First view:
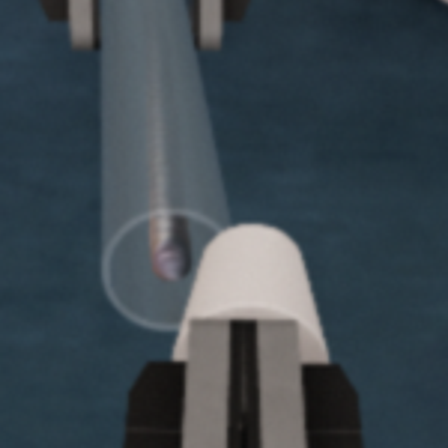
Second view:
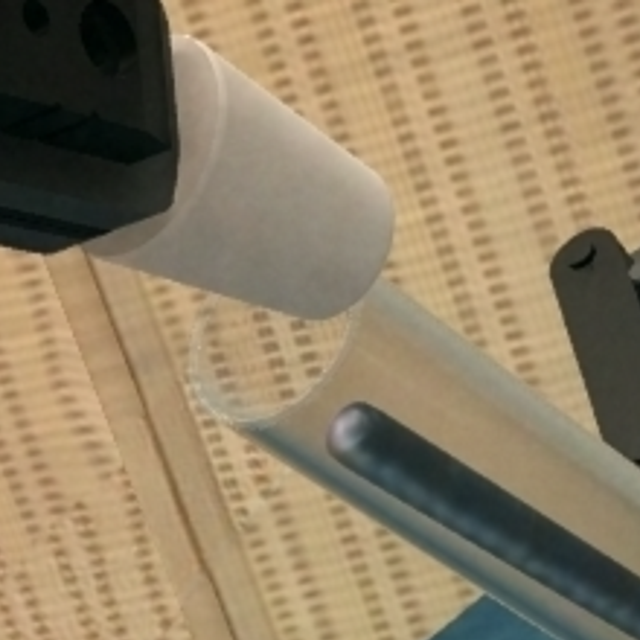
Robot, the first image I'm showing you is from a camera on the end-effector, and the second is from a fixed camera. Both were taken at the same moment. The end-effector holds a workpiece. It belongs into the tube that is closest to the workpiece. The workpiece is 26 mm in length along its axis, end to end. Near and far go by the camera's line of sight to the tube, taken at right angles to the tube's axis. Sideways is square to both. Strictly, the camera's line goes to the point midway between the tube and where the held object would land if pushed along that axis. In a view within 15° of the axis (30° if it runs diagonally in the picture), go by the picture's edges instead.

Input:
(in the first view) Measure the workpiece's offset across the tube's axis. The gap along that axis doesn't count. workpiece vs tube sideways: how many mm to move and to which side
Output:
12 mm, left
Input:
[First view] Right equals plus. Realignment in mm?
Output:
-12 mm
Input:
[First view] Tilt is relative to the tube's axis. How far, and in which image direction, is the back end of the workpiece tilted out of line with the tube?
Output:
7° to the left
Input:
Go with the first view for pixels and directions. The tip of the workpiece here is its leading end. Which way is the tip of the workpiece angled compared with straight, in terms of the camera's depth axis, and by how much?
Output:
Toward the camera, 4°
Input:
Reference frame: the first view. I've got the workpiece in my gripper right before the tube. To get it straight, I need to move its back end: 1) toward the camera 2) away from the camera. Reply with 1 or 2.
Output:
1
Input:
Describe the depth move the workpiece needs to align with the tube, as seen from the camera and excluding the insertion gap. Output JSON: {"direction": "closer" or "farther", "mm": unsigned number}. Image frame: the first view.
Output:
{"direction": "farther", "mm": 1}
